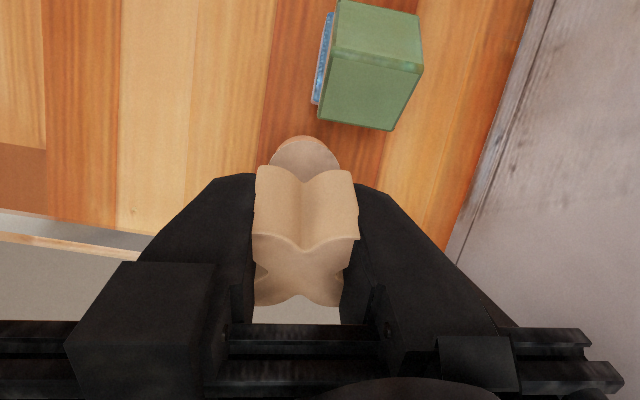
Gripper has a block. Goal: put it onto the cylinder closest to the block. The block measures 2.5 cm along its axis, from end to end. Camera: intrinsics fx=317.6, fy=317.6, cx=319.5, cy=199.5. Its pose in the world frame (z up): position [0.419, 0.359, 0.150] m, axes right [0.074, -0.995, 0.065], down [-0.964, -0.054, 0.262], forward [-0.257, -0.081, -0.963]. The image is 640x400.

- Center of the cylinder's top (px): (304, 178)
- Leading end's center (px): (302, 203)
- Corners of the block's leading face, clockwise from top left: (257, 163), (352, 169), (339, 237), (258, 233)
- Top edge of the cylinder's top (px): (303, 140)
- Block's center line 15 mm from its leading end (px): (302, 242)
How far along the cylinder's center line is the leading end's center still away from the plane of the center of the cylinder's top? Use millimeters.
Unclear when looking along the axis: roughly 29 to 42 mm. A look from the side would help.
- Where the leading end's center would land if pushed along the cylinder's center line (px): (301, 179)
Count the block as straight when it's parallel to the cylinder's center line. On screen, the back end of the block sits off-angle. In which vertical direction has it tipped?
Down
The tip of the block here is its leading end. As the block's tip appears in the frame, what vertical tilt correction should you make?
Tip tilted down
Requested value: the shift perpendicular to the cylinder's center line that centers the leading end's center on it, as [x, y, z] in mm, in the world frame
[0.6, -1.1, 0.0]
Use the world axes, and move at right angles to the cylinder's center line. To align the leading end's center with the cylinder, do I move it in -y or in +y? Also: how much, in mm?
1 mm -y
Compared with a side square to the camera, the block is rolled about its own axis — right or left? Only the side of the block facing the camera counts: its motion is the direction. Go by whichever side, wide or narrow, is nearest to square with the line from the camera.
Right
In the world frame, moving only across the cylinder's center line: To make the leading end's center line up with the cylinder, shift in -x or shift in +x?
+x
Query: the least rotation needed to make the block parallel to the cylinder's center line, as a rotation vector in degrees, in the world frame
[-1, 22, 0]
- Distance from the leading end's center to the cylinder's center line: 1 mm
